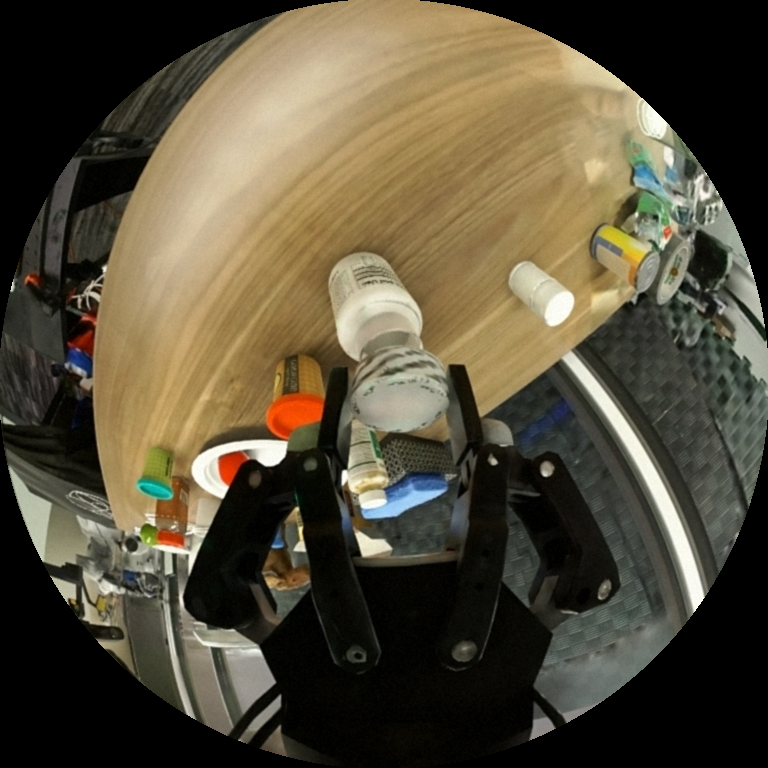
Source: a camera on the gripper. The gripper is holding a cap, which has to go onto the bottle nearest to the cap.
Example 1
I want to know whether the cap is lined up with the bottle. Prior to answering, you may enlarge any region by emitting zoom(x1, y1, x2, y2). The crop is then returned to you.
zoom(280, 290, 440, 450)
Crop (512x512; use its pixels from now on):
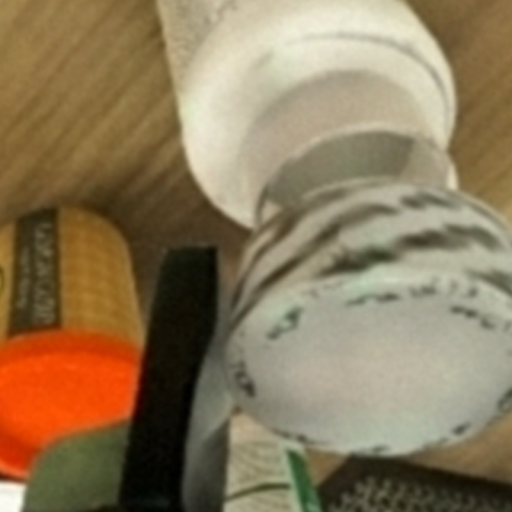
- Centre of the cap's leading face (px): [382, 277]
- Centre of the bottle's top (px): [357, 210]
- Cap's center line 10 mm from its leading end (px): [385, 336]
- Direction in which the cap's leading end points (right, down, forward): [0.01, -0.76, 0.65]
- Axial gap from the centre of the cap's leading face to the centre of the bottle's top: 14.3 mm
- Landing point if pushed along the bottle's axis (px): [355, 208]
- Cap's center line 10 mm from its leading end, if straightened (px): [404, 332]
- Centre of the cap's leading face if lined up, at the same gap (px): [385, 278]
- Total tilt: 15°
